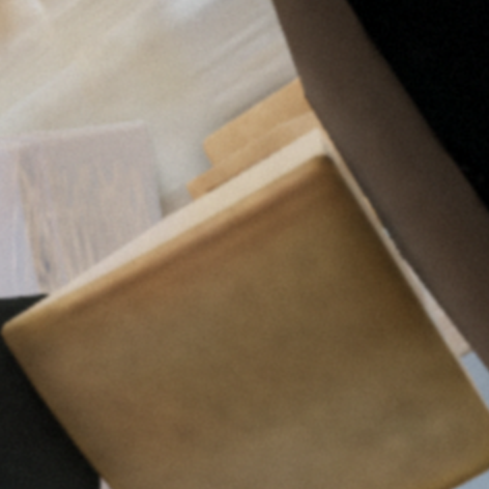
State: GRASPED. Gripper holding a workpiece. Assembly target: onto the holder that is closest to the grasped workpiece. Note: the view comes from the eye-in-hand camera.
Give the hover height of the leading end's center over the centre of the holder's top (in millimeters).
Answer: 11
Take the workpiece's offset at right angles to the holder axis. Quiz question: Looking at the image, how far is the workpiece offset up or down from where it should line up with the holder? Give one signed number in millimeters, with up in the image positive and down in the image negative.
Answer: -7 mm
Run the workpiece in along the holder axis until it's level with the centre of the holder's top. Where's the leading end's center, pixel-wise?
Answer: (299, 238)
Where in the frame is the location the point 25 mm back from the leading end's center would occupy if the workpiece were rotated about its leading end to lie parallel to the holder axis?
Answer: (257, 291)
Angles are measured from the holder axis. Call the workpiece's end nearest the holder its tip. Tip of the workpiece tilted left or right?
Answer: Left
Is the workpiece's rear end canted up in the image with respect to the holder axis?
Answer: yes
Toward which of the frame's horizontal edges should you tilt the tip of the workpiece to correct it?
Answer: Toward the top edge
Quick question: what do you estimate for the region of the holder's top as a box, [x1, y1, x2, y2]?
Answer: [182, 121, 350, 287]
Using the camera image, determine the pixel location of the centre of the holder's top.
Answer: (263, 208)
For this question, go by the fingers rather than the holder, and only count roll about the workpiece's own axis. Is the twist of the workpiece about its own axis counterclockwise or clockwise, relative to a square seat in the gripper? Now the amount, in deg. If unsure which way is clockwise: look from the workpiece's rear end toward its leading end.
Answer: 0°
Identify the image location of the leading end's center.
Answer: (288, 252)
